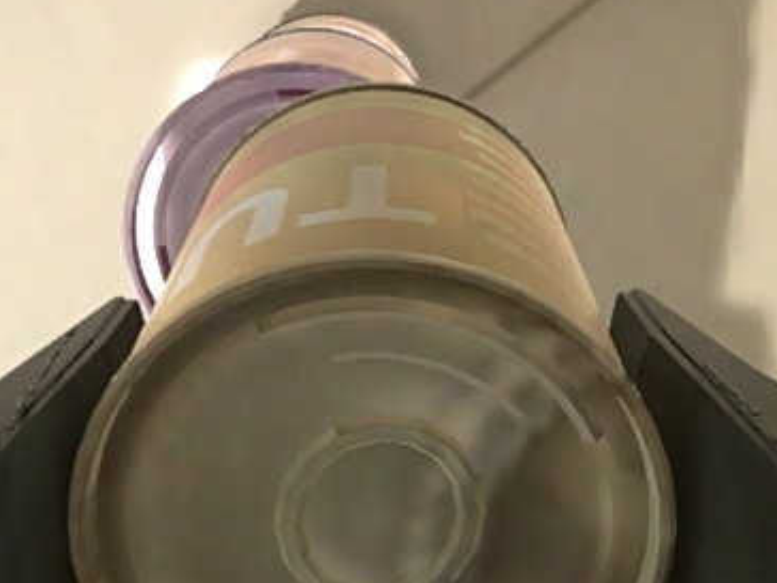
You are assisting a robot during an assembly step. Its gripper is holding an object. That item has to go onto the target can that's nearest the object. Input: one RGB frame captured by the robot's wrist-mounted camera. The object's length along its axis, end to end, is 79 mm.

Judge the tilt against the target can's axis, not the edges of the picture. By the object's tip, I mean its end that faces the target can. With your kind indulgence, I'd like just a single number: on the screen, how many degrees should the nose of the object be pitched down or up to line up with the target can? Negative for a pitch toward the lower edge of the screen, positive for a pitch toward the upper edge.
-5°

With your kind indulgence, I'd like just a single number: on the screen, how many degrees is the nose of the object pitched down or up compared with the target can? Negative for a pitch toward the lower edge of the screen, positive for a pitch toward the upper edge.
+5°

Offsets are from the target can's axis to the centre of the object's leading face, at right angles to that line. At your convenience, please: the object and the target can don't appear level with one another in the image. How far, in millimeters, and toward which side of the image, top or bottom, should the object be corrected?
Toward the top, 1 mm

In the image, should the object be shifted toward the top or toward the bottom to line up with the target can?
Toward the top

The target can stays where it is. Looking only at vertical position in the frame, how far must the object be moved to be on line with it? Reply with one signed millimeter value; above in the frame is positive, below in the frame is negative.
+1 mm

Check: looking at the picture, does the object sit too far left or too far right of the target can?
Too far right

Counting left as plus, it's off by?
-13 mm
